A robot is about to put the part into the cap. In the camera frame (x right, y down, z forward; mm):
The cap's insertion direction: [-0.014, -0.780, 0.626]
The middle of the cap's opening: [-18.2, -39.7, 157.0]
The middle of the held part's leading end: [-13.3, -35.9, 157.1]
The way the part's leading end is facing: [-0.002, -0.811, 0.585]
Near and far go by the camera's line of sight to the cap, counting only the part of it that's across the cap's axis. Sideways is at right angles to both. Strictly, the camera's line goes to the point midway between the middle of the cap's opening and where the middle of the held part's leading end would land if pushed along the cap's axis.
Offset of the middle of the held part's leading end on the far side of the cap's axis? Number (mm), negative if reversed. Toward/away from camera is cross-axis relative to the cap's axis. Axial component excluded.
1.7
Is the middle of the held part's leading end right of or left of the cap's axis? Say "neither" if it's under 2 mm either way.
right
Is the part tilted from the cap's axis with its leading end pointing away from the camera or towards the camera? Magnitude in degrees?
3.0 deg towards
